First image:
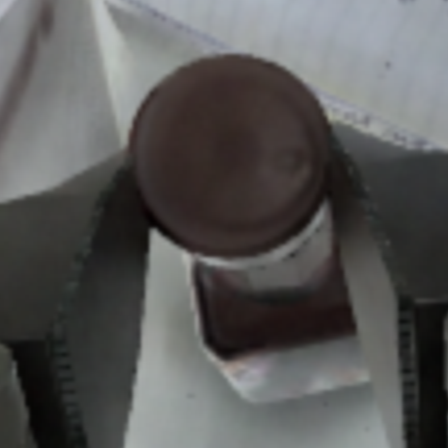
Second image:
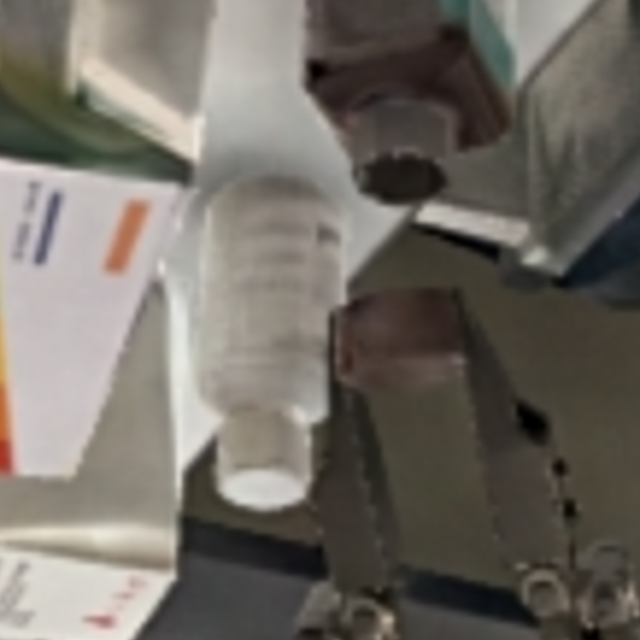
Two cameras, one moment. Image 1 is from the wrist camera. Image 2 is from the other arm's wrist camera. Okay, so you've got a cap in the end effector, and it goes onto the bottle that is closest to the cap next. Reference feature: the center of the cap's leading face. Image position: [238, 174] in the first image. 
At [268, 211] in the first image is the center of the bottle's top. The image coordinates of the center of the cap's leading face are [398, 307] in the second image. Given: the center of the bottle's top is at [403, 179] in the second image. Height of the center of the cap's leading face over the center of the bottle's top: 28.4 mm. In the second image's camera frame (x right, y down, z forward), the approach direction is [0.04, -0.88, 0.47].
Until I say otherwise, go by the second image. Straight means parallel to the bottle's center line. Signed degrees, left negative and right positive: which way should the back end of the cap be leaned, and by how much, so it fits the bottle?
-6°
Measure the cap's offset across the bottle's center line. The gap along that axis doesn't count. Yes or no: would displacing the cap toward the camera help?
Yes
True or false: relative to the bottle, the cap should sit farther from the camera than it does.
False
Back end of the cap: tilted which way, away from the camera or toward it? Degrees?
Away from the camera, 13°
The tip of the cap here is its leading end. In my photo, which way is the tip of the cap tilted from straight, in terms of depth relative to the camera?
Toward the camera
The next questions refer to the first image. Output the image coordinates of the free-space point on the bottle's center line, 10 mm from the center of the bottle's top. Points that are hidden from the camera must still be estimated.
[262, 188]
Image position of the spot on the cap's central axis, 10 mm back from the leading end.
[233, 159]
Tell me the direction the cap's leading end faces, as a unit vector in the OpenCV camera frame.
[0.13, 0.25, 0.96]
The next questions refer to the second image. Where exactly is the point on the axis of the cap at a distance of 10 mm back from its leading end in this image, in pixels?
[403, 352]
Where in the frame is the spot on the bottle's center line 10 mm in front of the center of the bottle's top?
[403, 218]
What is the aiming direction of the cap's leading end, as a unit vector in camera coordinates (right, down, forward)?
[-0.08, -0.96, 0.26]
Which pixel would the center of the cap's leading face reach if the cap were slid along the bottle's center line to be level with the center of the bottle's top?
[401, 195]
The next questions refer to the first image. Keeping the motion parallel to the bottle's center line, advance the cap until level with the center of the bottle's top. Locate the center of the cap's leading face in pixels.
[260, 243]
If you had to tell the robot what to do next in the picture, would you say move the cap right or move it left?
I'd say move it right.
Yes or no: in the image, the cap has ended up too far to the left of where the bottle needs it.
Yes
